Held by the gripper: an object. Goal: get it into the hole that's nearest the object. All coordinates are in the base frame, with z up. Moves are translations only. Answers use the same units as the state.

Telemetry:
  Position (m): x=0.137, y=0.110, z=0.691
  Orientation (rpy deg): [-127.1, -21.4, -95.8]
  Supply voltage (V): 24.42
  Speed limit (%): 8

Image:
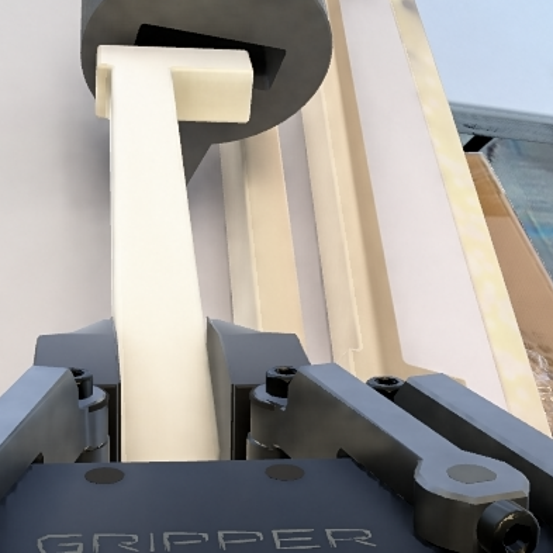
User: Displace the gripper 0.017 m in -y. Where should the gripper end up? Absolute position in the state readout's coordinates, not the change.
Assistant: x=0.137, y=0.093, z=0.691
